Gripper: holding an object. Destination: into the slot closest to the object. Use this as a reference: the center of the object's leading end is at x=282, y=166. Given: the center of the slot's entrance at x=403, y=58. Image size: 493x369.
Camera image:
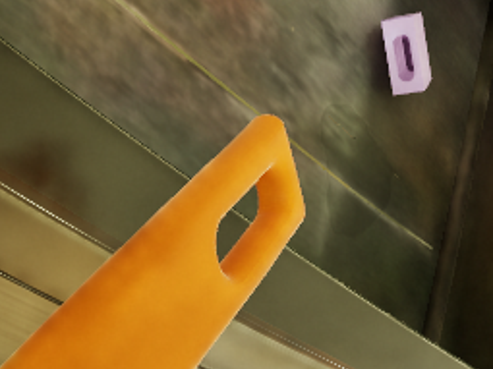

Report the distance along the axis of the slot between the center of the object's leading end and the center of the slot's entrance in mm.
Hard to tell when looking along the axis: roughly 215 to 251 mm. A side view would settle it.
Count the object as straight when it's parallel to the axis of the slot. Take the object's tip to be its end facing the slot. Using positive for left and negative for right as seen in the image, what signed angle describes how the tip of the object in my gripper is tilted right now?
-4.4°
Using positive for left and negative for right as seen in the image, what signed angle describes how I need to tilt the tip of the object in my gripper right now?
4.4°
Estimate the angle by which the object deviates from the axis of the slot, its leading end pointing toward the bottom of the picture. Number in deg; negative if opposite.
-9.6
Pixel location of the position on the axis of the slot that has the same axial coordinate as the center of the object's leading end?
x=277, y=173
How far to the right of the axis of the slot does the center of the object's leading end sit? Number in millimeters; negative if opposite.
1.0
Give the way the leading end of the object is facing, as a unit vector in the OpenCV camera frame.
[0.20, -0.36, 0.91]
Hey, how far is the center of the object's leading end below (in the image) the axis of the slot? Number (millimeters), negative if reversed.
-1.2
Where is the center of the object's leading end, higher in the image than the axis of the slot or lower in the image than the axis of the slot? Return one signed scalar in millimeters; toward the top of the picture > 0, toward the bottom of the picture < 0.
1.2
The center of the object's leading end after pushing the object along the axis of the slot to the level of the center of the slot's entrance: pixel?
x=405, y=55
